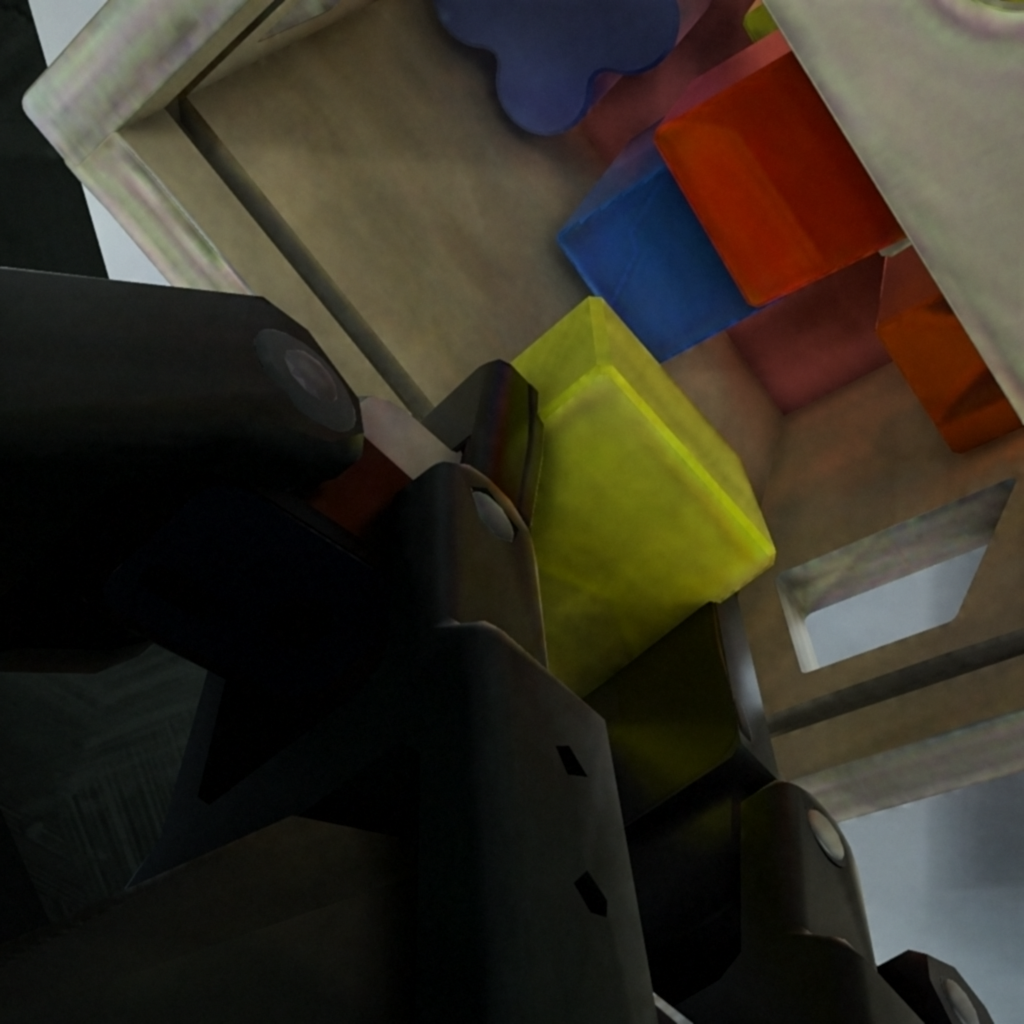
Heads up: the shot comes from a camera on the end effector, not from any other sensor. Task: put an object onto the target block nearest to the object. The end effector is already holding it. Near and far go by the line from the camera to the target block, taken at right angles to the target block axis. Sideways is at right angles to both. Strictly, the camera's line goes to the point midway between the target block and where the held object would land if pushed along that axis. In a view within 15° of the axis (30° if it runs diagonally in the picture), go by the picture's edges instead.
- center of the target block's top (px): (669, 266)
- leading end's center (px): (581, 450)
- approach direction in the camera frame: [0.30, -0.53, 0.79]
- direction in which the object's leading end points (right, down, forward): [0.03, -0.43, 0.90]
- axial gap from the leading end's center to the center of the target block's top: 59.7 mm
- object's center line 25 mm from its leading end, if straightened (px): (526, 558)
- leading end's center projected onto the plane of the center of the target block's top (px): (670, 277)
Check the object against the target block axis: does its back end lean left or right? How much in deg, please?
right, 11.2°
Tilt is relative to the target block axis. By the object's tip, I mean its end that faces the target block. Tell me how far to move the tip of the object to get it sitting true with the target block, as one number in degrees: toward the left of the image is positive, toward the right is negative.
-11.2°
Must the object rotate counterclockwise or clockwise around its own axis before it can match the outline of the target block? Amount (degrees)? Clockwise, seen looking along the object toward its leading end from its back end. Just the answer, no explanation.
clockwise, 5.4°
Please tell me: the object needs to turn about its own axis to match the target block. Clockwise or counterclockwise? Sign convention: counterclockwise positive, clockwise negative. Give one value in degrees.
-5.4
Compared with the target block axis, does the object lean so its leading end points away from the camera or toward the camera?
away
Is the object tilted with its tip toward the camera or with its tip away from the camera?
It's tilted 13.8° with its tip away from the camera.
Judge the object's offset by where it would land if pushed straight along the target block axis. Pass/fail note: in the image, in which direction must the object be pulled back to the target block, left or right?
Left
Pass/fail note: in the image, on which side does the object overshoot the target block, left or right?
Right
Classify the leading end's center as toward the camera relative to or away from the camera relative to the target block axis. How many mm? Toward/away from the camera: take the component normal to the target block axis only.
away, 1.8 mm
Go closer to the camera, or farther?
Closer.
